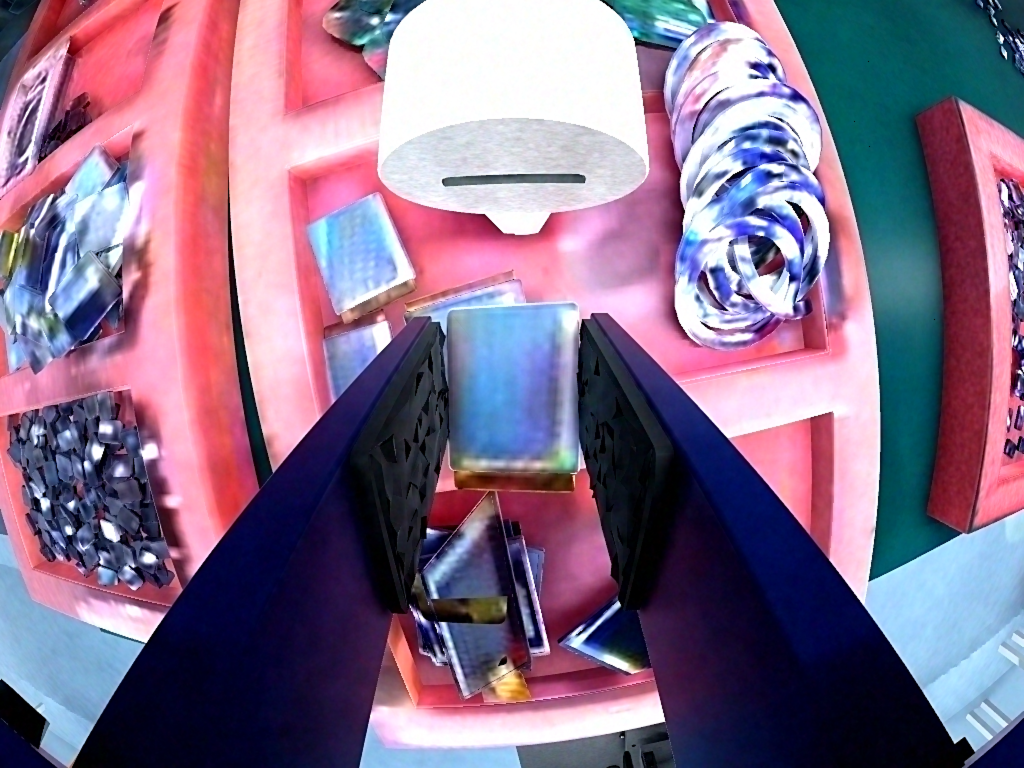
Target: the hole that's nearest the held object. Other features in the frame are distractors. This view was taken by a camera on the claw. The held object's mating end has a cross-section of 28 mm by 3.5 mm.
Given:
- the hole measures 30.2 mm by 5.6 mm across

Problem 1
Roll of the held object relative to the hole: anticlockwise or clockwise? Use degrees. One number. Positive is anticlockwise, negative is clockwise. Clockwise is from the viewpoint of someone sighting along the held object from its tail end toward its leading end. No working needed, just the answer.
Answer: -1

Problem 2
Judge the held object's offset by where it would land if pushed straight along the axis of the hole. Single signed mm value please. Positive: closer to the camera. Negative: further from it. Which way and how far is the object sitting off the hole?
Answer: -3

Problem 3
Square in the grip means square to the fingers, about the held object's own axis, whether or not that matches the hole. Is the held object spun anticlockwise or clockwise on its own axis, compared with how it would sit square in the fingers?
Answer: Anticlockwise

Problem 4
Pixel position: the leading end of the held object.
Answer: (513, 301)

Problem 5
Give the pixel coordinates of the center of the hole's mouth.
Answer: (513, 179)

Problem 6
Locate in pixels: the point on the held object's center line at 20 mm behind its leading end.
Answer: (514, 398)

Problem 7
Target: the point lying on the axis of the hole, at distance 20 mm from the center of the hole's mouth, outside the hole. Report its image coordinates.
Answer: (514, 271)

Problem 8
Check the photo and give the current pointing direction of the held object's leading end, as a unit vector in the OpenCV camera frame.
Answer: [-0.01, -1.00, -0.09]

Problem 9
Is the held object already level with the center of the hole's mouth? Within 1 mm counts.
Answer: No

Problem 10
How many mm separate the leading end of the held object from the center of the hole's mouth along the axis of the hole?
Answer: 26 mm

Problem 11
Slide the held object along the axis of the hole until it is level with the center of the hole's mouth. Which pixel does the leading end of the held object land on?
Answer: (512, 183)

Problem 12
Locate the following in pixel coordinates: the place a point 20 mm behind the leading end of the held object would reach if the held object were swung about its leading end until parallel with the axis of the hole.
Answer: (514, 398)

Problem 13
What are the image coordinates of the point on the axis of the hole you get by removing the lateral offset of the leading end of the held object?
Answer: (514, 300)
